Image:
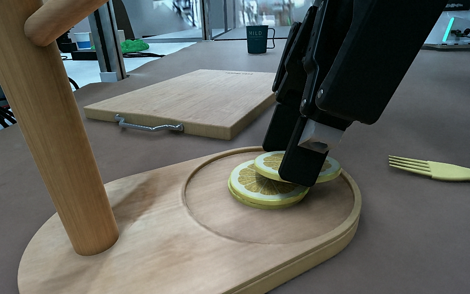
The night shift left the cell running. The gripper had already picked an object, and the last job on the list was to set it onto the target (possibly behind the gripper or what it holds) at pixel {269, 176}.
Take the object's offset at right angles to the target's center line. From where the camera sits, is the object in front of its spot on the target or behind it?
in front
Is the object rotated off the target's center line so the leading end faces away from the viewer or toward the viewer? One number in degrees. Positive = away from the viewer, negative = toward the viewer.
-10
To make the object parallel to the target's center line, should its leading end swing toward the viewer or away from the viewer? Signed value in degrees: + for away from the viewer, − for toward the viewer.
+10
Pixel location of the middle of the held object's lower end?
(295, 167)
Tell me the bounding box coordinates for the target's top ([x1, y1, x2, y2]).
[229, 158, 310, 200]
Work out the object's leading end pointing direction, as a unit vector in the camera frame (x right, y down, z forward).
[0.01, 0.97, 0.26]
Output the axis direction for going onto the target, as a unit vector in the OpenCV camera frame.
[0.03, 0.90, 0.42]
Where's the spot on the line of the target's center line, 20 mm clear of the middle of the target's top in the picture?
(269, 151)
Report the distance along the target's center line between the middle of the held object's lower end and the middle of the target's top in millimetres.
10 mm
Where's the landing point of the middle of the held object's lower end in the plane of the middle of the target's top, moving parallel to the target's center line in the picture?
(295, 179)
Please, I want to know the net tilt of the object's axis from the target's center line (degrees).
10
